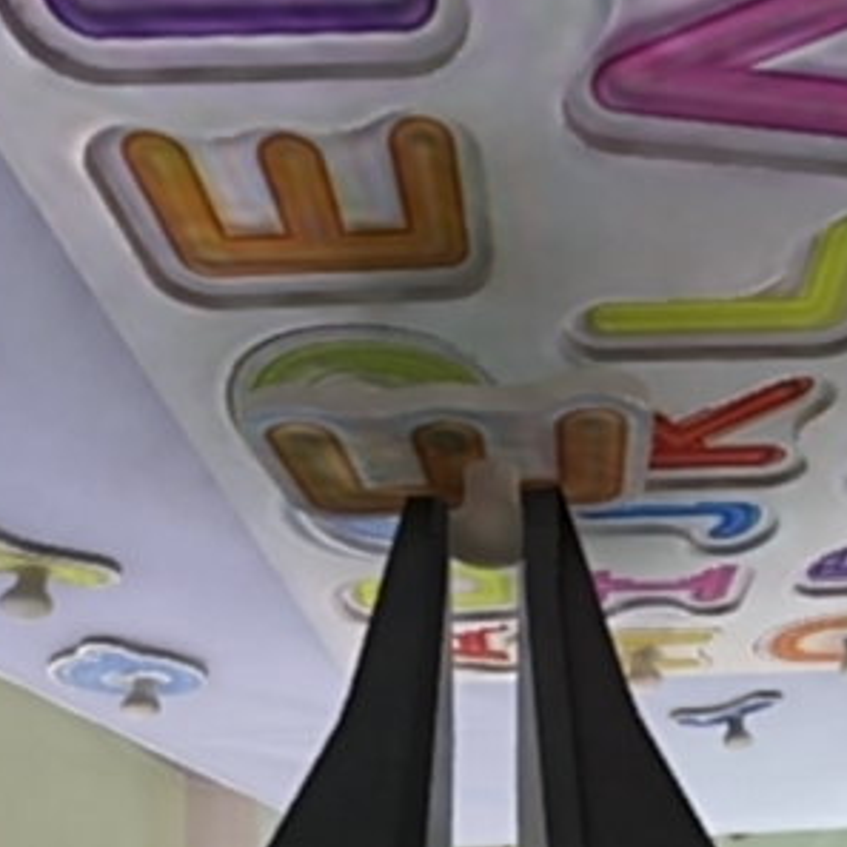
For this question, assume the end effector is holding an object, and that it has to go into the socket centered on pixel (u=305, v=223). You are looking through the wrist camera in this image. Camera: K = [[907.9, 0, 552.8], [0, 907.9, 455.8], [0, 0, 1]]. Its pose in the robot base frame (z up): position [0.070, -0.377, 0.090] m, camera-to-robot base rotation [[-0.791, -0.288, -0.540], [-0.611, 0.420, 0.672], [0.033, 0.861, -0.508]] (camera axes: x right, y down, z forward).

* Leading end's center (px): x=456, y=442
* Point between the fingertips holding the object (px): x=489, y=560
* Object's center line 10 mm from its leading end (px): x=454, y=521
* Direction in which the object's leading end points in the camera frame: [-0.03, -0.90, 0.44]
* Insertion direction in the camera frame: [-0.03, -0.86, 0.51]
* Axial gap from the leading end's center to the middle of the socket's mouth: 27.2 mm
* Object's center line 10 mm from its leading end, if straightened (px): x=454, y=518
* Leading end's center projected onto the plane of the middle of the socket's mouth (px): x=460, y=267

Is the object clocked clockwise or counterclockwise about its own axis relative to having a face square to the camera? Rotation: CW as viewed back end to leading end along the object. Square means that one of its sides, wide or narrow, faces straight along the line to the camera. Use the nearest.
Counterclockwise

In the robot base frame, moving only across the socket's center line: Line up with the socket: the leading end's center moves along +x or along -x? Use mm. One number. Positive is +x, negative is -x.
+20.0

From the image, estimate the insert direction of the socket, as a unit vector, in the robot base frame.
[0.00, 0.00, -1.00]

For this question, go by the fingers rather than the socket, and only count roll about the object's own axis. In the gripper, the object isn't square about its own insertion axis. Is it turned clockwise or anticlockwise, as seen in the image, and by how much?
anticlockwise, 7.0°

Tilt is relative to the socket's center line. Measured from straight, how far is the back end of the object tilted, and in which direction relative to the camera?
4.3°, away from the camera

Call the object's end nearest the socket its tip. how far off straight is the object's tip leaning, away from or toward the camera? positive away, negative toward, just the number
-4.3°

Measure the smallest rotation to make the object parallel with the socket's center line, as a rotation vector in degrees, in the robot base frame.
[4, 2, 0]

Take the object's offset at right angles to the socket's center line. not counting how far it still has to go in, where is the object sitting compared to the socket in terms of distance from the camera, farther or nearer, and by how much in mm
farther, 4.5 mm

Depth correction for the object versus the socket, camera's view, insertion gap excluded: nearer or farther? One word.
nearer
